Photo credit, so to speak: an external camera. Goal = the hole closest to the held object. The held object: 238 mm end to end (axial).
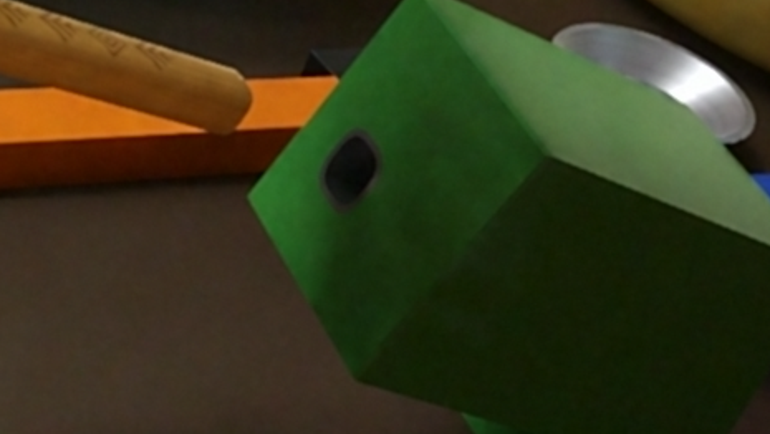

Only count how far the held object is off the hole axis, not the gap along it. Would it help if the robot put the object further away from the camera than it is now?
Yes
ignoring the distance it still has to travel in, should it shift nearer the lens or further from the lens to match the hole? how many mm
further from the lens, 2 mm
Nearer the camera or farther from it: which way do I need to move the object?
Farther from it.
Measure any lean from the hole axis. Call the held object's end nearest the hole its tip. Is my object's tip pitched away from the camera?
Yes.
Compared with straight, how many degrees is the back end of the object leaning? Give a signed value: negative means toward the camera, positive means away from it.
-6.1°
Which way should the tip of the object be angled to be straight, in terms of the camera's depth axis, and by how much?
Toward the camera, 6.1°
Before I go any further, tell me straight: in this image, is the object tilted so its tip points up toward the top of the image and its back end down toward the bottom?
Yes
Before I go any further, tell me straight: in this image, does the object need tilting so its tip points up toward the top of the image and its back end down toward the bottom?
No
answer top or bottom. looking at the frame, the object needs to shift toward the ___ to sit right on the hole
bottom
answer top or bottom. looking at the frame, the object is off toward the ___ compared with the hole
top
